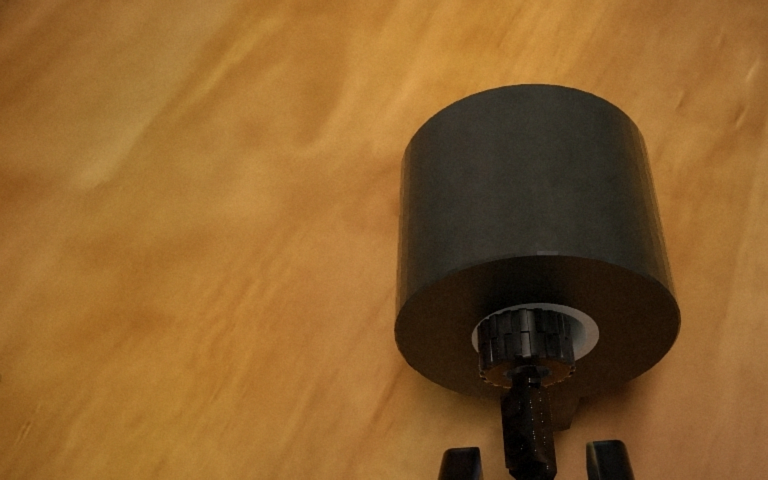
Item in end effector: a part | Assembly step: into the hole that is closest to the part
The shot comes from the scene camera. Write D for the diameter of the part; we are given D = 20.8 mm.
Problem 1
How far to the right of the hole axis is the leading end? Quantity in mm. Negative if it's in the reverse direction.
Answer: -2
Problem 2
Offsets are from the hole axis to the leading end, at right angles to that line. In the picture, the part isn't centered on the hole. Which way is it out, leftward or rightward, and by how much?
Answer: Leftward, 2 mm
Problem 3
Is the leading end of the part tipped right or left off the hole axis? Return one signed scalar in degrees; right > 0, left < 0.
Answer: -1
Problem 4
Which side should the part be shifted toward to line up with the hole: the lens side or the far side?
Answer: the far side
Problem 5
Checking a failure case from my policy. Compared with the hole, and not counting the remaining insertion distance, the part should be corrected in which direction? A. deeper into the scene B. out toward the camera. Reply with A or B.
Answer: A
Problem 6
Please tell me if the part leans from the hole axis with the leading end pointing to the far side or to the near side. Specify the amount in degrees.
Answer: 9 degrees to the near side
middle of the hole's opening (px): (534, 338)
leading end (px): (522, 325)
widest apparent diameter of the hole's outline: 104 px
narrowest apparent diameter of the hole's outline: 54 px
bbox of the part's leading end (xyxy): [476, 306, 569, 343]
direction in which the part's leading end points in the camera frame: [-0.01, -0.87, 0.49]
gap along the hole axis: 2 mm
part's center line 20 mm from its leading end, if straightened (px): (528, 406)
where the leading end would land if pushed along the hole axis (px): (522, 318)
